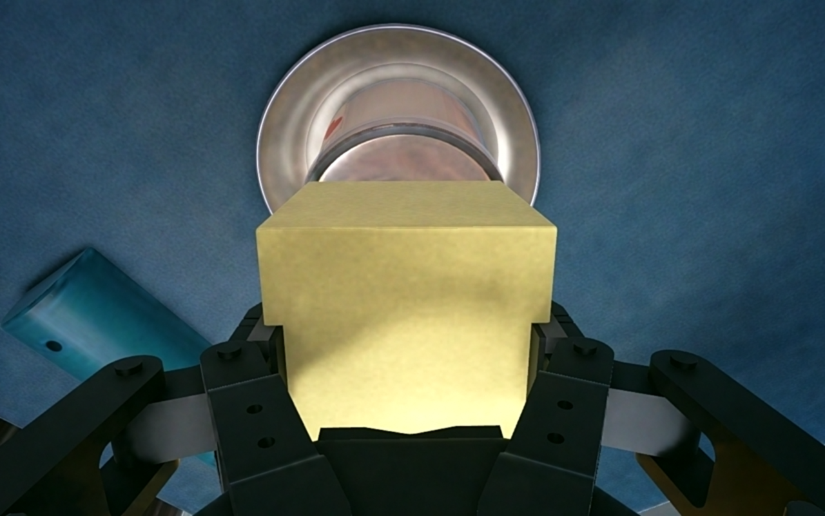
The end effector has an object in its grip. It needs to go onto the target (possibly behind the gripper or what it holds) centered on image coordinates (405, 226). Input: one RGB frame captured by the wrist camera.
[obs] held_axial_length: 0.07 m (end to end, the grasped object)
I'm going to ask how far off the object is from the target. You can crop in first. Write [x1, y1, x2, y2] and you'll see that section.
[130, 26, 620, 516]
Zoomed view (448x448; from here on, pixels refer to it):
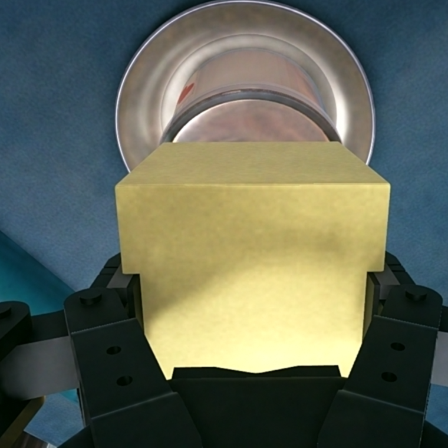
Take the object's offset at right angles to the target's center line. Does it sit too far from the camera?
Yes.
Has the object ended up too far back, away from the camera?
Yes
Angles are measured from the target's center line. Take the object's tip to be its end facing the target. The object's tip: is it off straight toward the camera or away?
Away, by 18°.
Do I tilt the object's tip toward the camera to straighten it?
Yes.
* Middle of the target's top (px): x=251, y=183
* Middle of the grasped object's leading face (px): x=251, y=226
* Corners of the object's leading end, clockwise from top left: x=162, y=142, x=339, y=141, x=331, y=302, x=172, y=304
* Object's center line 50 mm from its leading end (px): x=253, y=278
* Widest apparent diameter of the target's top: 195 px
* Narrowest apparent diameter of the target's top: 167 px
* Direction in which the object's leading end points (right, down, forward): [-0.02, -0.29, 0.96]
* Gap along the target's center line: 16 mm
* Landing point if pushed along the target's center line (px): x=251, y=204
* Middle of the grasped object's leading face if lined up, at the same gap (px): x=251, y=204
